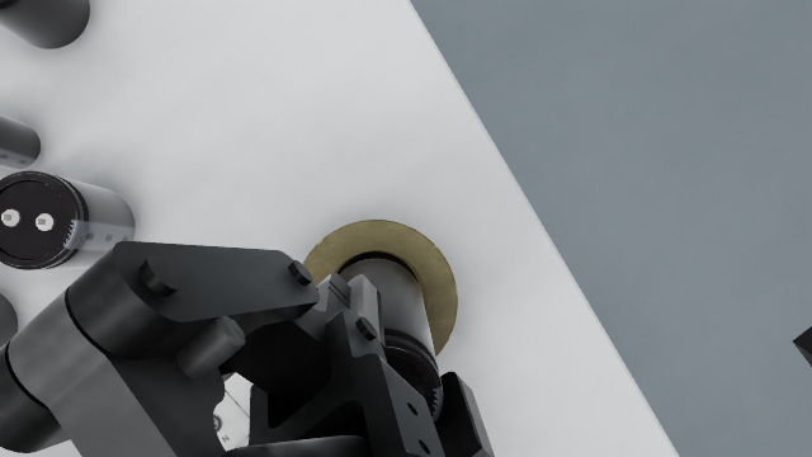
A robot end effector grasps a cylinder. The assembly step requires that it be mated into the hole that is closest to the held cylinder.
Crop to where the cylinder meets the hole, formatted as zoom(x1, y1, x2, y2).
zoom(310, 220, 480, 390)
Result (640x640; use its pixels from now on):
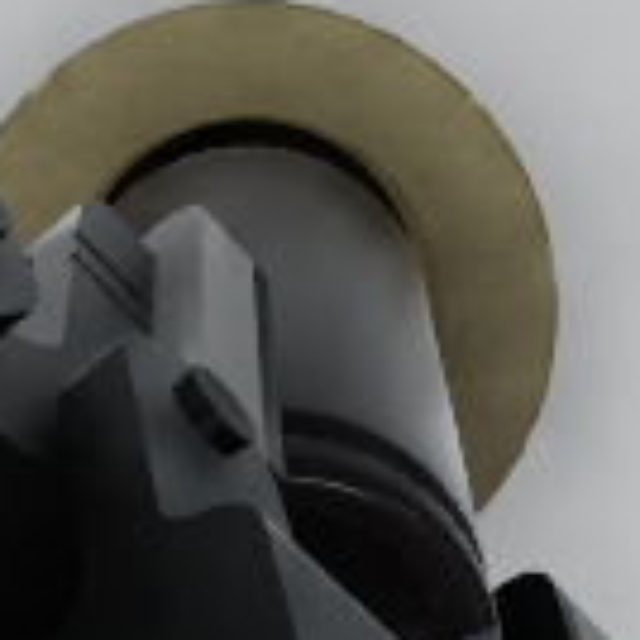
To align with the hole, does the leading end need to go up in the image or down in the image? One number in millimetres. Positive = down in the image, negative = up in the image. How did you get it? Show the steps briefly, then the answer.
Leading end at [247, 311], hole at [249, 308]
Gap along the axis ≈ 4.3 mm
Pushed straight in, it lands at [247, 308]
Its miss has a component of 0.7 px up in the image
Scale that way ≈ 11.66 px/mm
Offset = 0.7 / 11.66 = 0.1 mm
Answer: 0.1
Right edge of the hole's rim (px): [442, 308]
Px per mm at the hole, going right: 11.6
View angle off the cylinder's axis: 21 degrees
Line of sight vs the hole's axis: 3 degrees
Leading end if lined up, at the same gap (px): [250, 311]
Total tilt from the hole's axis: 18 degrees
